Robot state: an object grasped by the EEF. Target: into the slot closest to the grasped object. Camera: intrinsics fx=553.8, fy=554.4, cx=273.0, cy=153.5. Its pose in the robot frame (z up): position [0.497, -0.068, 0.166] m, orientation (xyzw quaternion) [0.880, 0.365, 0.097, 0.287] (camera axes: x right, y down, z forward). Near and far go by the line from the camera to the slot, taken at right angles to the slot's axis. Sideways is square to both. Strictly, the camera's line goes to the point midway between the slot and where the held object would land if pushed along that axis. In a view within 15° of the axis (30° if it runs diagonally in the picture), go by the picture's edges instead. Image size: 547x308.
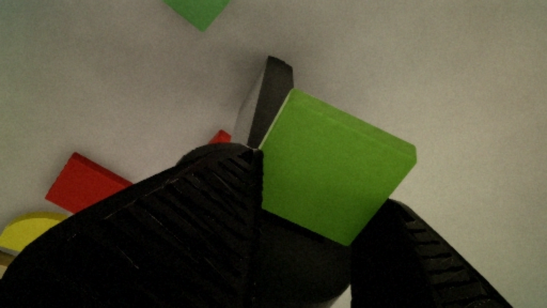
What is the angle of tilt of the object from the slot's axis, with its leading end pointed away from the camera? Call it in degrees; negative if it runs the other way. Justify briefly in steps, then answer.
If it were straight, the object would be seen about 54° from end-on
It's seen about 49° from end-on
Its rear end leans 54 - 49 = 5° toward the camera, so its leading end points away from the camera
Final answer: +5
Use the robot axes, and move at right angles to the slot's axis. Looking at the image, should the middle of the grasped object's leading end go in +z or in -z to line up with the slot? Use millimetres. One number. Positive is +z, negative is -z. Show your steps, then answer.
Move right ≈ -4.3 mm, along [0.89, 0.28, 0.35]
Move away from the camera ≈ 5.2 mm, along [0.34, 0.11, -0.94]
z: -4.3 × 0.35 + 5.2 × -0.94 = -6.4 mm
Final answer: -6.4
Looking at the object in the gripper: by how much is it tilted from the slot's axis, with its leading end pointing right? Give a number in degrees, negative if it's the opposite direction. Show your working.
Leading end at [293, 215]
20 mm back along its center line: [341, 145]
If it were straight, that would be at [345, 142]
The difference has a component of 2.0 px left
At about 5.59 px/mm, that's 2.0 / 5.59 = 0.4 mm
Its rear end leans asin(0.4 / 20) = 1° that way, so its leading end points right
Final answer: +1
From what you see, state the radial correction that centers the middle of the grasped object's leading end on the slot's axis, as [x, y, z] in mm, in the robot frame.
[-2.1, -0.7, -6.4]
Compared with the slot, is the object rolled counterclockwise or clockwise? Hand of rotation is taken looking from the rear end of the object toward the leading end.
clockwise
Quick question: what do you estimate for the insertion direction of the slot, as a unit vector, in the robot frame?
[0.30, -0.95, 0.00]
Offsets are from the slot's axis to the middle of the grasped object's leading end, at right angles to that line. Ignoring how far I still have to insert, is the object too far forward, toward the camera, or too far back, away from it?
It's too far forward.
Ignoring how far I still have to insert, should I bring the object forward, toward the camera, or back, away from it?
I should bring it back.
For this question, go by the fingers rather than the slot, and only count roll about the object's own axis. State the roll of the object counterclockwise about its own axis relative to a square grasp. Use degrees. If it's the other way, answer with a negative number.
-7
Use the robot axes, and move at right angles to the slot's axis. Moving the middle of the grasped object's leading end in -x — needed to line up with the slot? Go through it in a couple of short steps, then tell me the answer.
Move right ≈ -4.3 mm, along [0.89, 0.28, 0.35]
Move away from the camera ≈ 5.2 mm, along [0.34, 0.11, -0.94]
x: -4.3 × 0.89 + 5.2 × 0.34 = -2.1 mm
Final answer: yes
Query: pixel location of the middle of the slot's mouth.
[269, 212]
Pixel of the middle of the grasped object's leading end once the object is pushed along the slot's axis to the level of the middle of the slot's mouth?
[277, 237]
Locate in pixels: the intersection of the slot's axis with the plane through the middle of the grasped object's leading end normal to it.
[284, 191]
